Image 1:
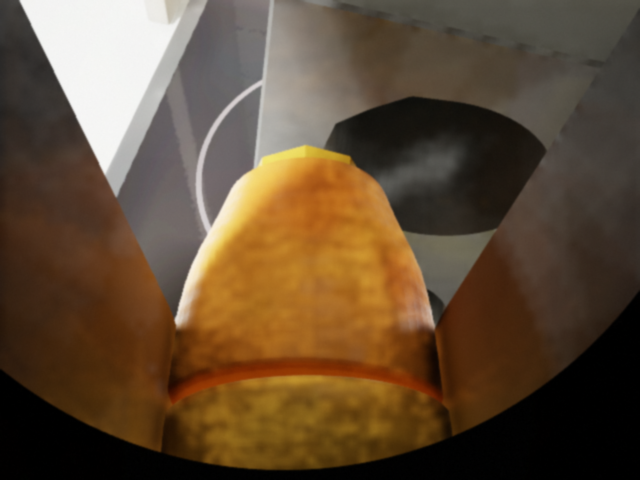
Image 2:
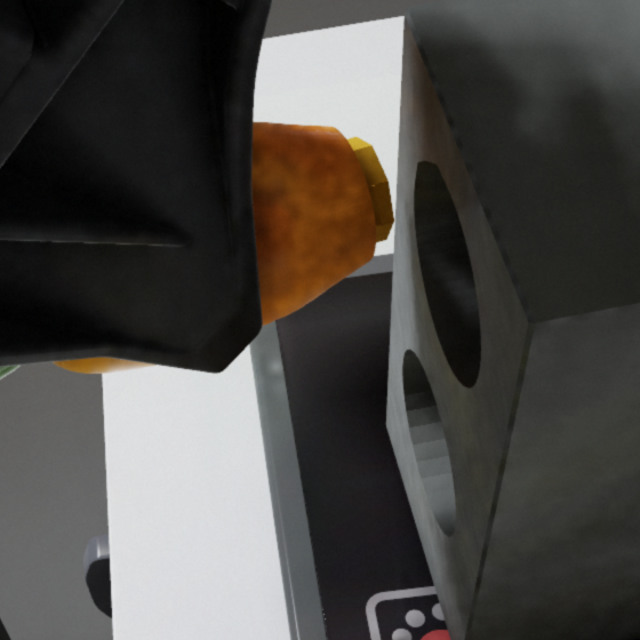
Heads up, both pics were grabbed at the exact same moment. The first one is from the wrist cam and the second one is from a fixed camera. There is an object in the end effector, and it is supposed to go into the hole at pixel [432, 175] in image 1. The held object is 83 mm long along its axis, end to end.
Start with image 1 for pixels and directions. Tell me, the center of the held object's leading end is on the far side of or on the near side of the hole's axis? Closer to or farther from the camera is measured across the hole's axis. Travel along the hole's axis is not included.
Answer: Near side

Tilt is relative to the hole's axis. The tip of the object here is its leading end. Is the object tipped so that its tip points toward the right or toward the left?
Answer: Its tip points toward the left.

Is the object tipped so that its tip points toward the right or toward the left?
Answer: Its tip points toward the left.

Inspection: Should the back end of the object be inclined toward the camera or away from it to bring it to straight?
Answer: The back end should be inclined 3° away from the camera.

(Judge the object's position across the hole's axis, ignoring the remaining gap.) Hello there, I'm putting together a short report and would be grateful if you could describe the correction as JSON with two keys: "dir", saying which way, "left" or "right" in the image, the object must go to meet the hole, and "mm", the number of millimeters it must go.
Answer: {"dir": "right", "mm": 20}

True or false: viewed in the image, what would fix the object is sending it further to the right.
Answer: True
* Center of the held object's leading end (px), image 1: [307, 182]
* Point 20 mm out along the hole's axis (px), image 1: [421, 281]
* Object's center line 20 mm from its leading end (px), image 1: [305, 292]
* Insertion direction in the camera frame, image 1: [0.16, -0.86, 0.49]
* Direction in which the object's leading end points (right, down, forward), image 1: [0.01, -0.85, 0.53]
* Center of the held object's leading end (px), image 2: [372, 187]
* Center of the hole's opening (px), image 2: [444, 272]
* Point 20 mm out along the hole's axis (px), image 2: [325, 296]
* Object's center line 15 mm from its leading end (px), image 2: [291, 210]
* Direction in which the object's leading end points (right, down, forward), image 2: [0.96, -0.27, 0.09]
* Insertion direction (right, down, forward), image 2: [0.98, -0.19, -0.05]
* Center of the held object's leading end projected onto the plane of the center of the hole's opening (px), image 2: [412, 179]
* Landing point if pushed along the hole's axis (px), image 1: [314, 147]
